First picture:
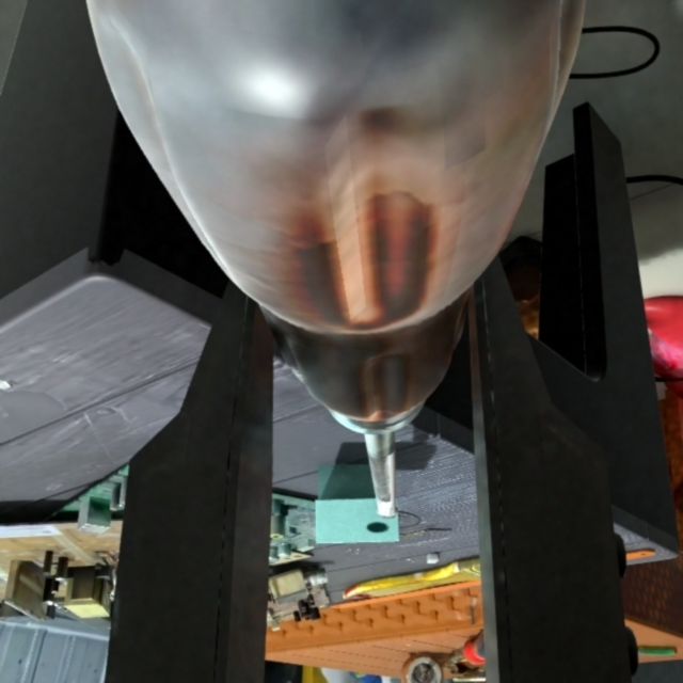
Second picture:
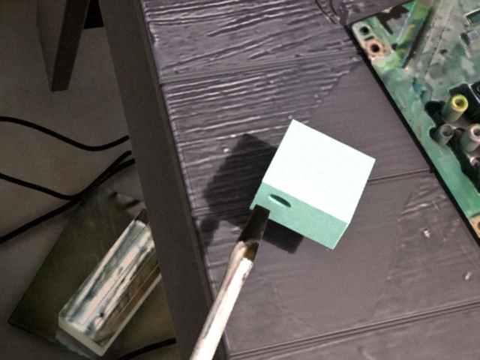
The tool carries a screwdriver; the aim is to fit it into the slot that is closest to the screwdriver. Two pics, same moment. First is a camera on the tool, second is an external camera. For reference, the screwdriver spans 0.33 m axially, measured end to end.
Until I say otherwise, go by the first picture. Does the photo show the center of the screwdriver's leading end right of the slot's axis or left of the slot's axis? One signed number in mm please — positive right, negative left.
+4.2

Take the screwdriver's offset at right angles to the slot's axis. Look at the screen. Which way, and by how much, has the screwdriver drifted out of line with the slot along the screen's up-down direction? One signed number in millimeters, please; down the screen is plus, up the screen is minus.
-4.2 mm

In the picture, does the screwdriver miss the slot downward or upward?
It misses upward in the picture.

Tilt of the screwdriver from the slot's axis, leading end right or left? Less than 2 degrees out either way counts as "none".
right
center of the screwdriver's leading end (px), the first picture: [387, 517]
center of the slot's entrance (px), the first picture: [377, 527]
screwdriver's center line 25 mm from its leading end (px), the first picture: [387, 510]
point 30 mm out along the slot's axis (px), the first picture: [380, 527]
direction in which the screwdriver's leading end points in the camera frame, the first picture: [0.06, 0.31, 0.95]
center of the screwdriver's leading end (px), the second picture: [263, 207]
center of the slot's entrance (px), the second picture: [279, 200]
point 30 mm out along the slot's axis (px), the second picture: [250, 260]
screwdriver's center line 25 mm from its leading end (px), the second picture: [240, 261]
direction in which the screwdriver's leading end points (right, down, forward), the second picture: [0.33, -0.77, 0.55]
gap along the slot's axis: 3.0 mm
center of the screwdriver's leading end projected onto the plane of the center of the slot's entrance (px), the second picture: [265, 201]
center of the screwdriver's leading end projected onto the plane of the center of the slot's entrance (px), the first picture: [387, 517]
